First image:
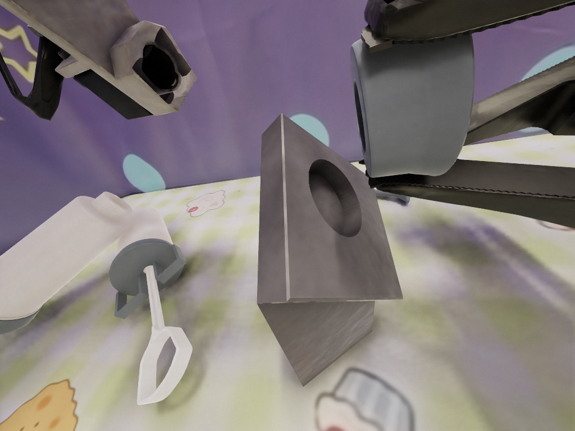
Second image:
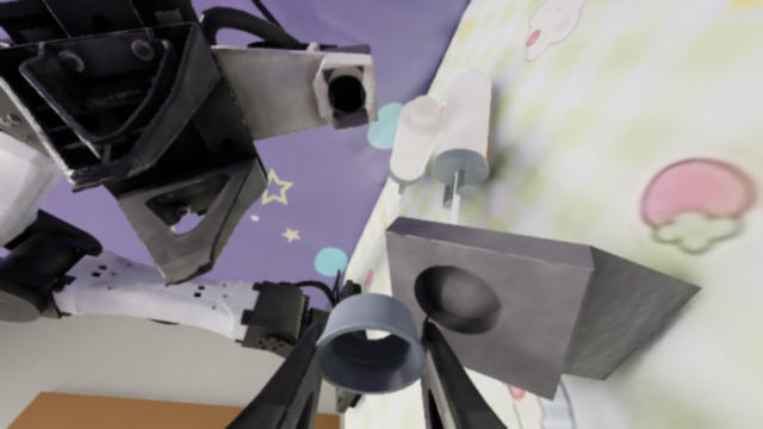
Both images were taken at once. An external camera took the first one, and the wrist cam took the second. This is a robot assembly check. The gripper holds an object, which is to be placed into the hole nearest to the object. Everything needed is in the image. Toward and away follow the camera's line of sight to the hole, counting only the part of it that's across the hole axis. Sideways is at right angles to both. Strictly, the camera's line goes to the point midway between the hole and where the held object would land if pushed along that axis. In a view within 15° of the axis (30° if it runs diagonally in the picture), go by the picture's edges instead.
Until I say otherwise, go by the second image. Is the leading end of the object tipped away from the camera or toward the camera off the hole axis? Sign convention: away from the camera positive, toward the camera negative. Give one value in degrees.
+8

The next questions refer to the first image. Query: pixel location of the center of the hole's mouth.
(338, 196)

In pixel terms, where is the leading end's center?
(359, 119)

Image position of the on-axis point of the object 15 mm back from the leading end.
(428, 97)

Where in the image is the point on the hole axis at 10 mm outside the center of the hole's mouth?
(360, 185)

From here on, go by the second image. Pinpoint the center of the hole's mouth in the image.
(454, 301)

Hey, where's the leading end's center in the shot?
(371, 323)

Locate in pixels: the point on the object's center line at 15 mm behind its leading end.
(369, 362)

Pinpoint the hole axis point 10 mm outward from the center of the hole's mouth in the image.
(447, 319)

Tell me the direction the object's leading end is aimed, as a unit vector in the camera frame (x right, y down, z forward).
[0.02, -0.49, 0.87]

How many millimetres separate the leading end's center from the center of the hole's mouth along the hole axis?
24.4 mm

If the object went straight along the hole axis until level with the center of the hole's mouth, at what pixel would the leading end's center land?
(400, 280)

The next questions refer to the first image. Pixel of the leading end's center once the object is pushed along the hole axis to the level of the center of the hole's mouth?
(295, 167)

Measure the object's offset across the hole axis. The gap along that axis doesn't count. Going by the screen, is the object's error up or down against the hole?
The error is up on the screen.

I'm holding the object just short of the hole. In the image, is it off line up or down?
up

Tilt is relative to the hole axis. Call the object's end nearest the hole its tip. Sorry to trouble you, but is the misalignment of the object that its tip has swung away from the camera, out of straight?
No

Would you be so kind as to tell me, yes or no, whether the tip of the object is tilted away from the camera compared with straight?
No
